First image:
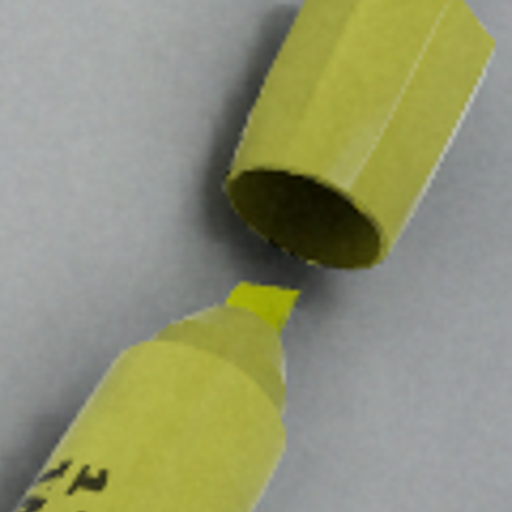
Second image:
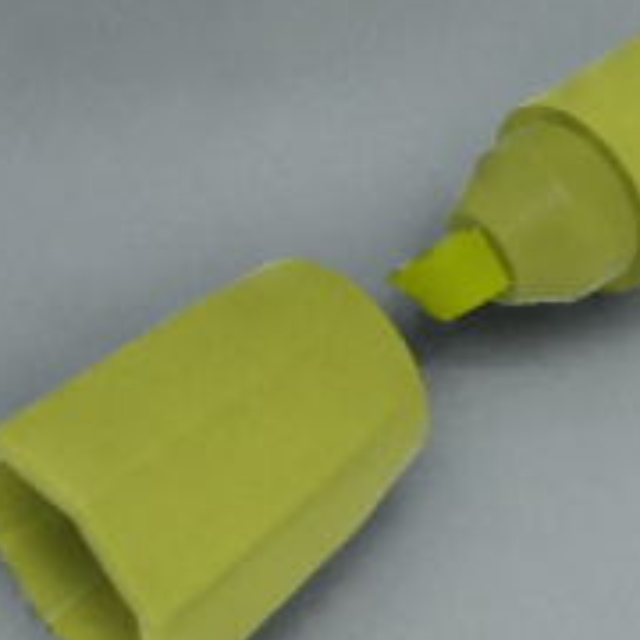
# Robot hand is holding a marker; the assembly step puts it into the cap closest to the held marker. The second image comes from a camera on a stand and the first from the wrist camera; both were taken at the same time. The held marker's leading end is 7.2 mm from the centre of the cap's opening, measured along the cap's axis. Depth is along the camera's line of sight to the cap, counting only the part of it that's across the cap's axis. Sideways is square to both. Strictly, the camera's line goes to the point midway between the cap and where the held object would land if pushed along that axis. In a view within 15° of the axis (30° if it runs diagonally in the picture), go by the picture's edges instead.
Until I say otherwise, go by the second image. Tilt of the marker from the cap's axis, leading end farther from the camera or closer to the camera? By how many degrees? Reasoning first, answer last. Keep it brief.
Leading end at [401, 300]
20 mm back along its center line: [604, 169]
If it were straight, that would be at [559, 179]
The difference has a component of 47.0 px closer to the camera
At about 9.83 px/mm, that's 47.0 / 9.83 = 4.8 mm
Its rear end leans asin(4.8 / 20) = 14° that way, so its leading end points farther from the camera
=> 14 deg farther

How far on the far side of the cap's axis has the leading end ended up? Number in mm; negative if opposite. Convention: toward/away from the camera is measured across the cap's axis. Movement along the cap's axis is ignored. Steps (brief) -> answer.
The second image: leading end at [401, 300], cap at [335, 361]
The first image: leading end at [279, 285], cap at [305, 219]
Let g be the gap along the axis, d the offset away from the second image's camera, and s the offset downward in the second image
s ≈ -0.5 mm
In the second image it looks 6.3 mm out along the axis: 0.84 g - 0.54 d = 6.3
In the first image it looks 6.2 mm out along the axis: 0.89 g + 0.46 d - 0.03 s = 6.2
Solving: g = 7.2 mm, d = -0.5 mm
=> -0.5
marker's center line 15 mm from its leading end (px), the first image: [208, 405]
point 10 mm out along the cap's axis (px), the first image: [259, 310]
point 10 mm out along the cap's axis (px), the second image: [427, 290]
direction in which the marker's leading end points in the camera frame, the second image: [-0.81, 0.48, -0.32]
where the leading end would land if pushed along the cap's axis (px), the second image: [333, 353]
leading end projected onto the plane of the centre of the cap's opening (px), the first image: [312, 219]
